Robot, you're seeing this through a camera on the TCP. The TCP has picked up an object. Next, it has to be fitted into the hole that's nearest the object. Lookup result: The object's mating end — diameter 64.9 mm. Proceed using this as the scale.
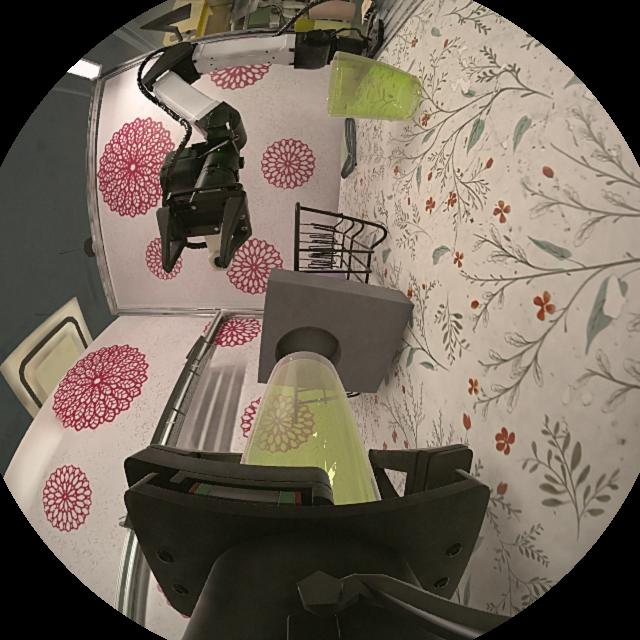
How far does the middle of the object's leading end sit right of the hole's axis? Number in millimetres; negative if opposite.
-5
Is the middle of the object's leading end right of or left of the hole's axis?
Left
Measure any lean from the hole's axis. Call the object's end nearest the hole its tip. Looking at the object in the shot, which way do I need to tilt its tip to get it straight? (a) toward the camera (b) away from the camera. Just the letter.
a
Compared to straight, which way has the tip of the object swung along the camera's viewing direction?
Away from the camera
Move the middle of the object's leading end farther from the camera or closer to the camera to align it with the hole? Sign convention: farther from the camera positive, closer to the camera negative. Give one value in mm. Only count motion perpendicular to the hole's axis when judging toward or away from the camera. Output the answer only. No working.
0
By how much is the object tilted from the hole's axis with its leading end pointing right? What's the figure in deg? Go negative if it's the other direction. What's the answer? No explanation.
1
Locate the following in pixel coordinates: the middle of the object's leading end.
[304, 377]
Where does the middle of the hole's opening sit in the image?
[308, 355]
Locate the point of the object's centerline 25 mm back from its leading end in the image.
[304, 395]
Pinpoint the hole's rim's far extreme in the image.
[309, 379]
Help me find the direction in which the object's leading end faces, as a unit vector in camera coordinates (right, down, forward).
[-0.06, -0.40, 0.91]
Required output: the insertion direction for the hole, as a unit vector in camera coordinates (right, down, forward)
[-0.08, -0.48, 0.87]
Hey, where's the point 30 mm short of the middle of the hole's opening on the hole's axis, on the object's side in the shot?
[309, 374]
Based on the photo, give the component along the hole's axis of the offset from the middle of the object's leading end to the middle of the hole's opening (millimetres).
35
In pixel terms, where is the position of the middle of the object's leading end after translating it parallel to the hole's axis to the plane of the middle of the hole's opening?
[303, 355]
